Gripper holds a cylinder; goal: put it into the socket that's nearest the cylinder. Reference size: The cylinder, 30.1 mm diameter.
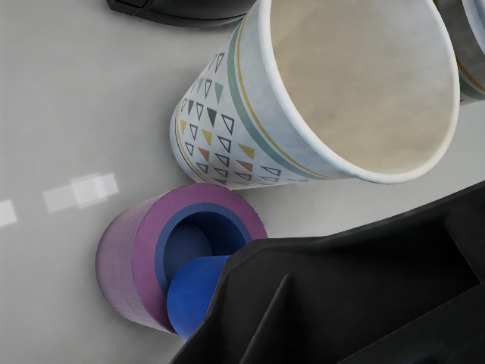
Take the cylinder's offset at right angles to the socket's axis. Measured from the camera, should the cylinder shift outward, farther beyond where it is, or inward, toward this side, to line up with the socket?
Outward

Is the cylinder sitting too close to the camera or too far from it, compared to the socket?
Too close

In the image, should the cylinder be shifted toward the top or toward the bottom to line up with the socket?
Toward the top

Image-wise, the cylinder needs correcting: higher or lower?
Higher

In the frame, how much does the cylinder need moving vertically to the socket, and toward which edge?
15 mm, toward the top edge

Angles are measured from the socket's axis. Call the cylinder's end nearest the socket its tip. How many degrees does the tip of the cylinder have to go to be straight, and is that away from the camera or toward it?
4°, away from the camera

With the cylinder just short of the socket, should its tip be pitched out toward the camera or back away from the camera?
Back away from the camera

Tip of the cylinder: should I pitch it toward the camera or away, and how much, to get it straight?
Away, 4°
